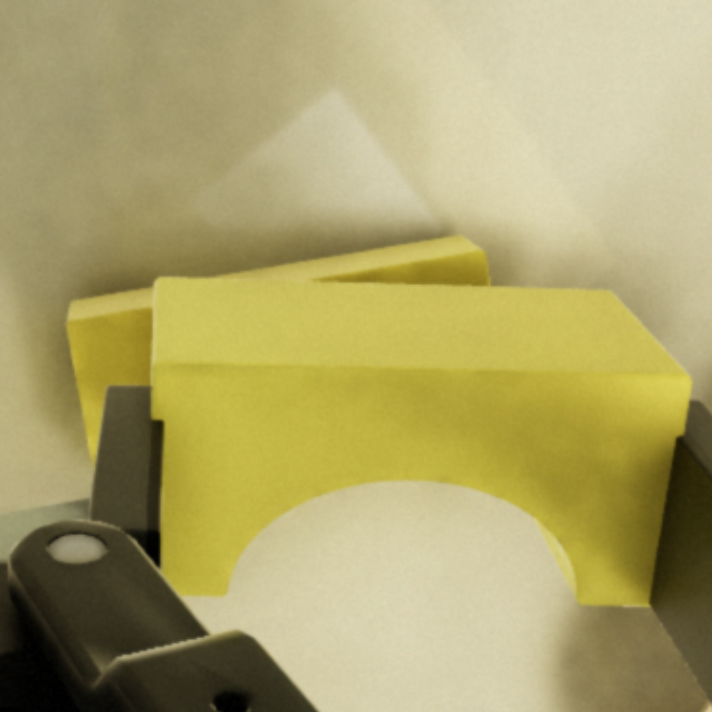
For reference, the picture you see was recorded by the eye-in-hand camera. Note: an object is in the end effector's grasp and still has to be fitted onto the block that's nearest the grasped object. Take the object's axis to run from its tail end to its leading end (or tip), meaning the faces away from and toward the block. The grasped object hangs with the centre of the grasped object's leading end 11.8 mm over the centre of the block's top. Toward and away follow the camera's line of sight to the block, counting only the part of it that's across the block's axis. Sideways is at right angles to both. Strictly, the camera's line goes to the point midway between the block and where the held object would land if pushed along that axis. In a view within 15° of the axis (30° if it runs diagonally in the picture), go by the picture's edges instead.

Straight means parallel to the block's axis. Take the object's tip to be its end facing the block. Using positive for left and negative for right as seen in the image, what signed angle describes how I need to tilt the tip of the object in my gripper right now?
5°

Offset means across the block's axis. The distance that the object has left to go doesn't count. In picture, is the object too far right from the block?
Yes

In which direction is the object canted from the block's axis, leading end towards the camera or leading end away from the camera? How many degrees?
Towards, 6 degrees

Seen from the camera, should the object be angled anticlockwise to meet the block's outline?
Yes

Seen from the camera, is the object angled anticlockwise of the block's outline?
No
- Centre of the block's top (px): x=292, y=386
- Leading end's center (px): x=375, y=386
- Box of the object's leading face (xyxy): [148, 275, 612, 490]
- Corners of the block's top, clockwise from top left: x=62, y=320, x=488, y=247, x=514, y=449, x=100, y=520
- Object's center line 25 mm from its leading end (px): x=407, y=471
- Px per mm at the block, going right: 7.1
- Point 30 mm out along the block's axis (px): x=320, y=453
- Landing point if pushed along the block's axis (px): x=361, y=363
